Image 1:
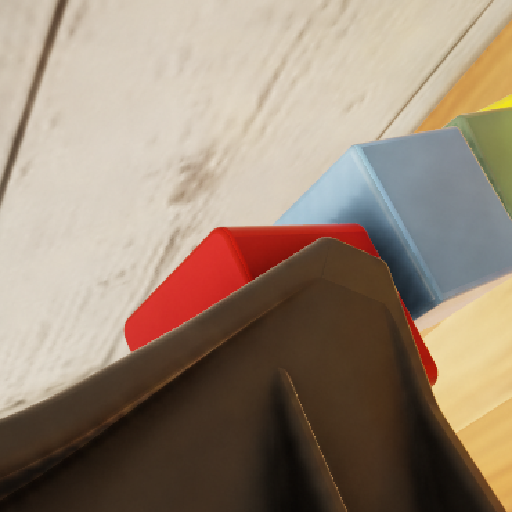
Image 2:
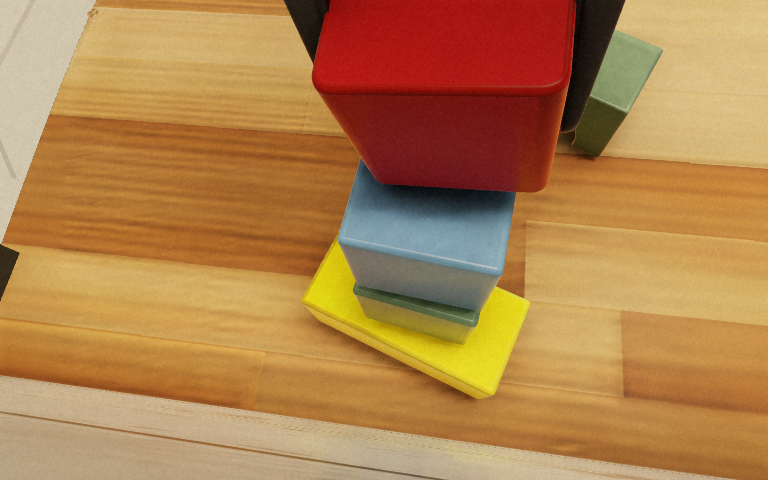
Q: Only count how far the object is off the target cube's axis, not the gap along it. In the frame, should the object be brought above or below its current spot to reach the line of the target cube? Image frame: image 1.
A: Above

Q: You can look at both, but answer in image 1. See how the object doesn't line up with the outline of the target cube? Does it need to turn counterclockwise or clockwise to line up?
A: clockwise

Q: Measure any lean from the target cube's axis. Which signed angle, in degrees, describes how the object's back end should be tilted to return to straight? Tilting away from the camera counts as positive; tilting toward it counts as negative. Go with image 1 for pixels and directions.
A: +7°

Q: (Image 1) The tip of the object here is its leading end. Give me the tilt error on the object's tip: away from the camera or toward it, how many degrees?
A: Away from the camera, 7°

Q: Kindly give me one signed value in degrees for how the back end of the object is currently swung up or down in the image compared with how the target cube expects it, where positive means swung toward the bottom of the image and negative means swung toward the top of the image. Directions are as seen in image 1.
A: -8°

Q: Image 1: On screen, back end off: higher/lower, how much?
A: Higher, 8°
